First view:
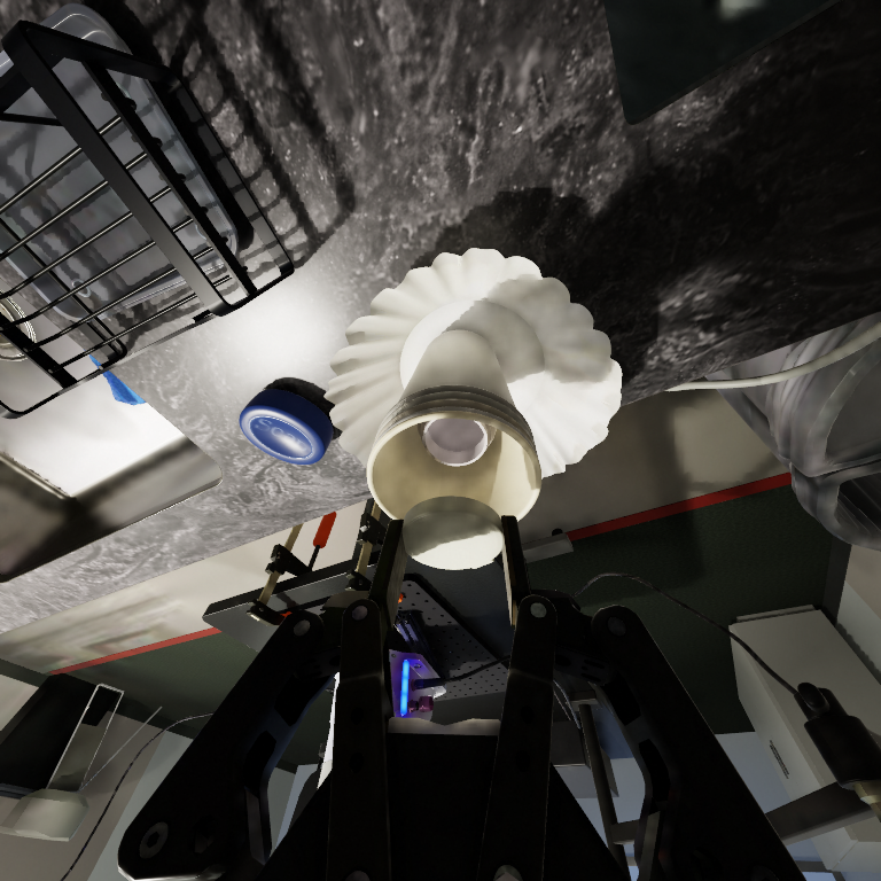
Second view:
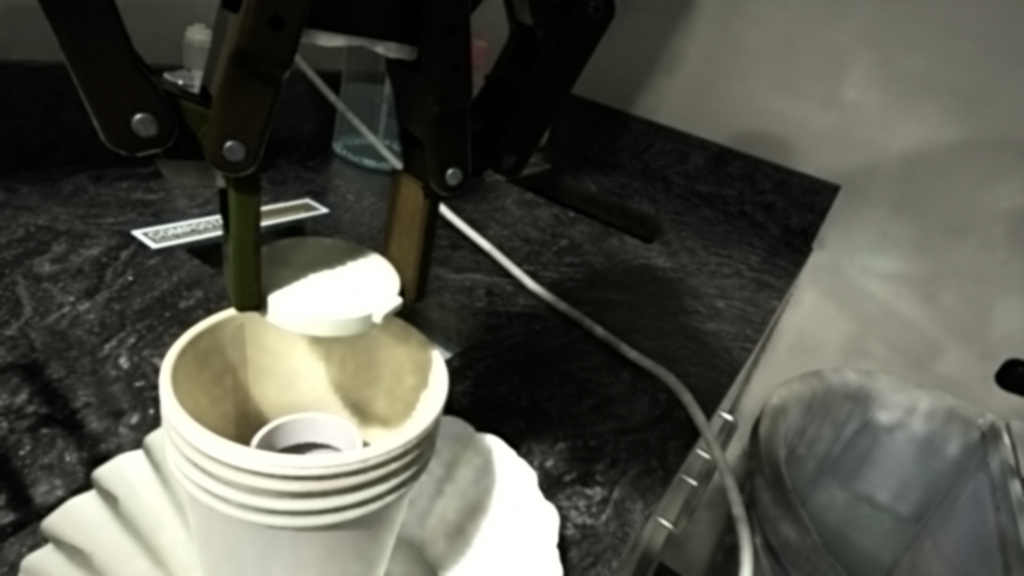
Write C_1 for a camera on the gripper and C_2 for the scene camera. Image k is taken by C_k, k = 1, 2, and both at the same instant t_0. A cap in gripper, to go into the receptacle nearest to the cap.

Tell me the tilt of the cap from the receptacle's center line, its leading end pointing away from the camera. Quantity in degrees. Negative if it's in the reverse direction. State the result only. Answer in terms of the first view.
-3
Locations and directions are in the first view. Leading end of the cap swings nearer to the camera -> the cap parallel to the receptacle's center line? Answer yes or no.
no
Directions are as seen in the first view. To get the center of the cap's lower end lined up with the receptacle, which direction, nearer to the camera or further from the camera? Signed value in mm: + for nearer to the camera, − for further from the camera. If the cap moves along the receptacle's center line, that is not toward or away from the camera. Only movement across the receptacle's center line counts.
-0.3
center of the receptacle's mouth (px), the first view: (452, 485)
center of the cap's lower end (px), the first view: (452, 528)
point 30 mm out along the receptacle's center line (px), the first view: (451, 535)
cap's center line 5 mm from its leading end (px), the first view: (452, 538)
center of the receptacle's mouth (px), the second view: (315, 365)
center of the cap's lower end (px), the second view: (323, 293)
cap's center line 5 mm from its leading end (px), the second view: (325, 279)
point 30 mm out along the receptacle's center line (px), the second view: (323, 283)
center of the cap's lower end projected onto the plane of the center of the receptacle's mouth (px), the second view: (316, 364)
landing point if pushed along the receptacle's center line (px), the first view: (453, 485)
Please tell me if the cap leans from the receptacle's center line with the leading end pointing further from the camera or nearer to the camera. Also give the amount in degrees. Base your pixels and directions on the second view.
3 deg further
